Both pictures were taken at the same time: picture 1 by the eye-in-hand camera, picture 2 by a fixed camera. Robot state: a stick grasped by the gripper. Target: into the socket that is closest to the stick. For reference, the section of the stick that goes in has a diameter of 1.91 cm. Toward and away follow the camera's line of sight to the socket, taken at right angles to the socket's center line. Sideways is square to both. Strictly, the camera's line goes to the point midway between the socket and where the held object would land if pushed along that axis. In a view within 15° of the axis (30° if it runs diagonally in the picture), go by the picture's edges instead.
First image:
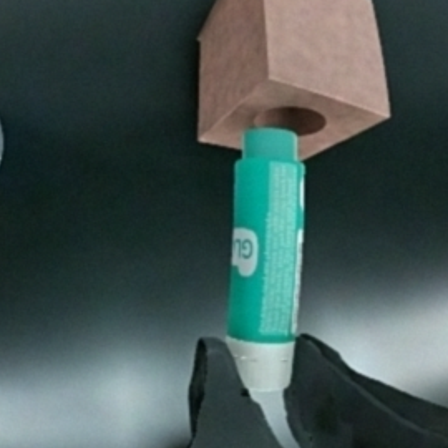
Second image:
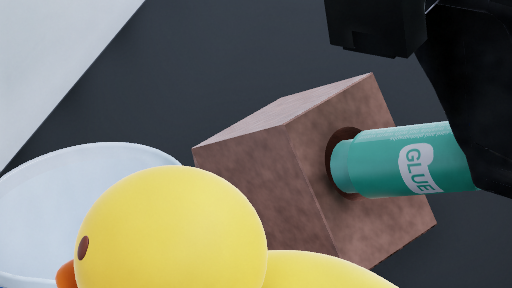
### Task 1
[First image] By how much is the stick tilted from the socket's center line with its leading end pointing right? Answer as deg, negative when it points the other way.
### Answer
0

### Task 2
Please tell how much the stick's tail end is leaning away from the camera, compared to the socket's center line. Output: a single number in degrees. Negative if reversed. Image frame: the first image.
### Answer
8

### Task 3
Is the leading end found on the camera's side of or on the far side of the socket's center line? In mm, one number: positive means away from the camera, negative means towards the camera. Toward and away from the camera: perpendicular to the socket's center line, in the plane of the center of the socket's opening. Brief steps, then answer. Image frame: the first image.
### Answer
The first image: leading end at (269, 135), socket at (290, 122)
The second image: leading end at (348, 166), socket at (353, 163)
Let g be the gap along the axis, d the offset away from the first image's camera, and s the offset to the right in the first image
s ≈ -6.1 mm
In the first image it looks 3.6 mm out along the axis: 0.91 g + 0.41 d + 0.01 s = 3.6
In the second image it looks 0.4 mm across the axis (down is positive): 0.71 d - 0.7 s = 0.4
Solving: g = 6.5 mm, d = -5.5 mm
So: -5.5

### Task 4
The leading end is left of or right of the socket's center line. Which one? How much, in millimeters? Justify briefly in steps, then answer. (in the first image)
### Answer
Leading end at (269, 135), socket at (290, 122)
Gap along the axis ≈ 6.4 mm
Pushed straight in, it lands at (269, 114)
Its miss has a component of 20.9 px left
Scale that way ≈ 3.43 px/mm
Offset = 20.9 / 3.43 = 6.1 mm
So: 6.1 mm left
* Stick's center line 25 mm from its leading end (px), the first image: (268, 225)
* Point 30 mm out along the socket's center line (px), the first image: (290, 223)
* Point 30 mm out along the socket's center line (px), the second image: (426, 146)
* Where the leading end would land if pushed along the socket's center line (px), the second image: (333, 170)
